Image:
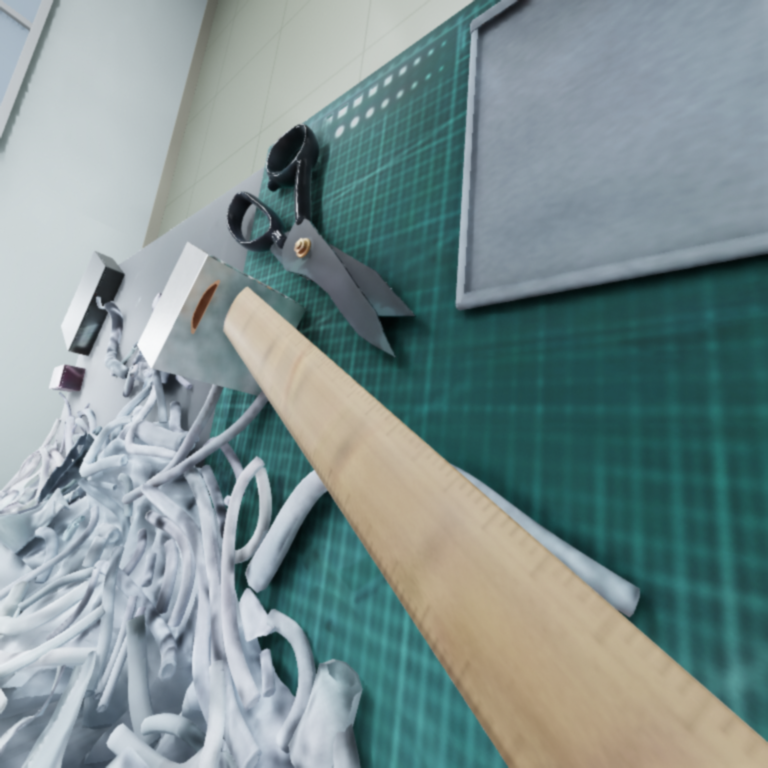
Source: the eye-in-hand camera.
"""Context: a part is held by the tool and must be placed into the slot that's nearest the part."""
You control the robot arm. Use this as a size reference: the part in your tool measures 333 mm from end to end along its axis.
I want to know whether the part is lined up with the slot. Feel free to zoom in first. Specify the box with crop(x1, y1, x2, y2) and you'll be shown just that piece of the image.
crop(130, 200, 350, 420)
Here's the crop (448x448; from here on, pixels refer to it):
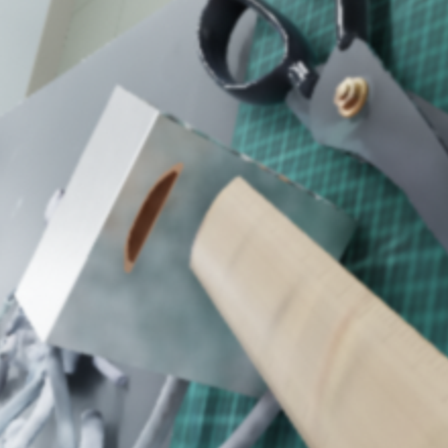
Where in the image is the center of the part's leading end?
(211, 220)
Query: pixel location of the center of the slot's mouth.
(147, 215)
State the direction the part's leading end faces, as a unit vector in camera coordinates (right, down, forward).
[-0.53, -0.42, 0.74]
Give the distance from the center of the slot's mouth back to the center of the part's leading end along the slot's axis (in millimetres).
18.3 mm
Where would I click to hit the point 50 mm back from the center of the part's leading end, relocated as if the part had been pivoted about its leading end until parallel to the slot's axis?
(301, 292)
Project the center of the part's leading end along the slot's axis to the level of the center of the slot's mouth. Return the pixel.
(184, 199)
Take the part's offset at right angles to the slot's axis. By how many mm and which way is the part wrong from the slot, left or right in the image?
10.3 mm right
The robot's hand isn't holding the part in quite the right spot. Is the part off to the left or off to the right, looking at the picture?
It's off to the right.
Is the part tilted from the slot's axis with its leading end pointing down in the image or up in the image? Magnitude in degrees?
Down, 5°
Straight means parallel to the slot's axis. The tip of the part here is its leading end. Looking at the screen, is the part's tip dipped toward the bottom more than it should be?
Yes
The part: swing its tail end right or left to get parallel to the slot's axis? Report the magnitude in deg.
Right, 8°
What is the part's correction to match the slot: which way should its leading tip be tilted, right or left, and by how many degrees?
Left, 8 degrees
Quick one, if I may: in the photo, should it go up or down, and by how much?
Down, 1.6 mm
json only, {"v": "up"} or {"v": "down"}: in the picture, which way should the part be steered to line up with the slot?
{"v": "down"}
